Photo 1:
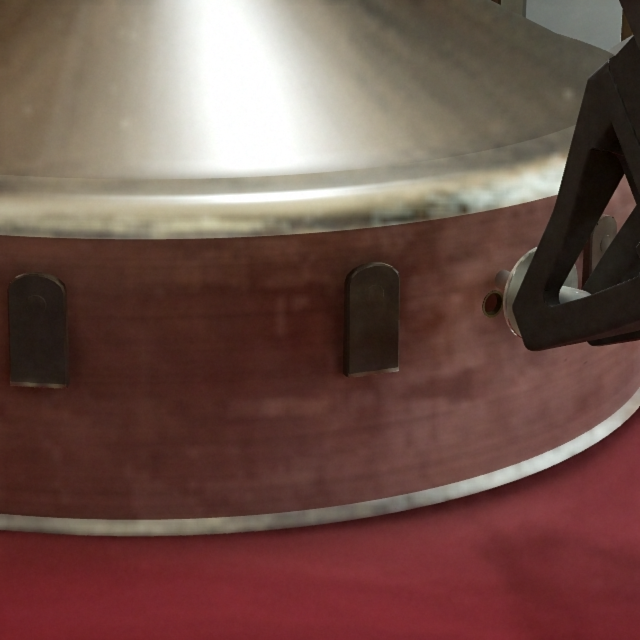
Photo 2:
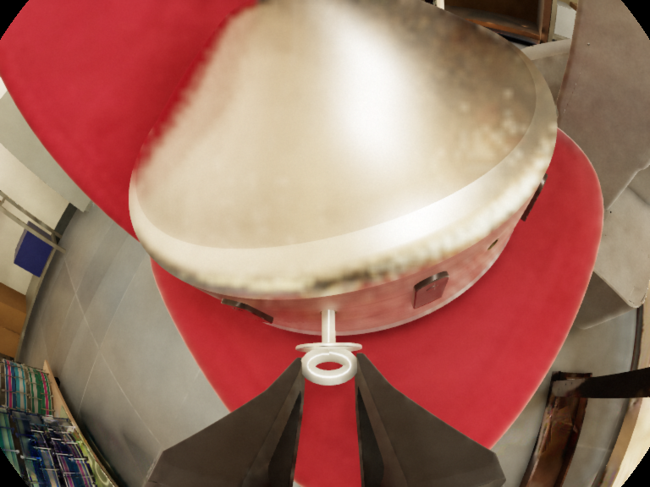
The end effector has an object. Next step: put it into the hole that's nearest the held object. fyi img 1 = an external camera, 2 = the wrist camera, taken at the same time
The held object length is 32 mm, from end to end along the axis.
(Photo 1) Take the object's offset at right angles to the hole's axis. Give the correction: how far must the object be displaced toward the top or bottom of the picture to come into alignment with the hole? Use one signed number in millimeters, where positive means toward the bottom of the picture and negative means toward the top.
+7 mm
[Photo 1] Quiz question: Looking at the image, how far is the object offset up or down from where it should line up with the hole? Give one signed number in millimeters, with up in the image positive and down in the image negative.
+7 mm
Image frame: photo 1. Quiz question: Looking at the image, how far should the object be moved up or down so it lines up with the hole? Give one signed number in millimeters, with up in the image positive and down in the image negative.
-7 mm
